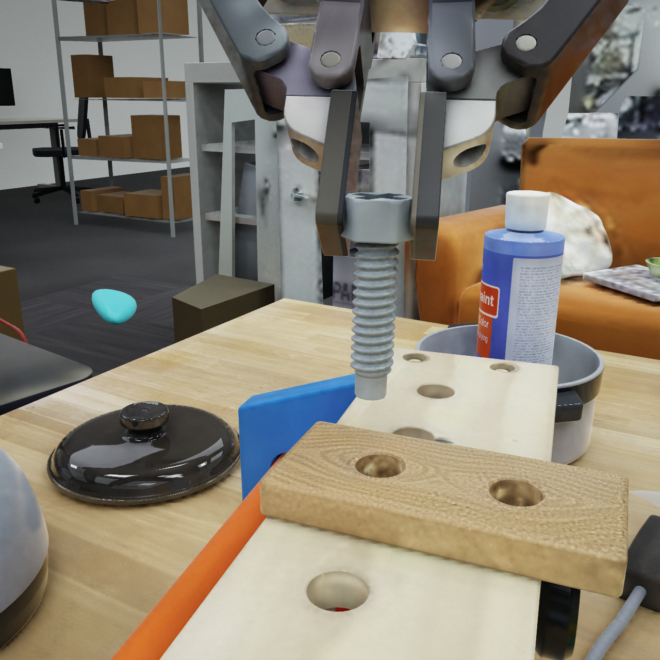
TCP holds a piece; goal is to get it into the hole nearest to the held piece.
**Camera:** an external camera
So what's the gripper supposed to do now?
Shift the piece 2.9 mm right and 1.8 mm to the near side. Then guide it straight in.
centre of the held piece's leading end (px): [370, 395]
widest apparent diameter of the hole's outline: 49 px
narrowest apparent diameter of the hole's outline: 24 px
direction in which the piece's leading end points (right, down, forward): [-0.02, 0.96, 0.29]
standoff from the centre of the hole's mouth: 19.5 mm
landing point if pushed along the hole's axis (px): [368, 460]
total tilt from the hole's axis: 1.6 degrees
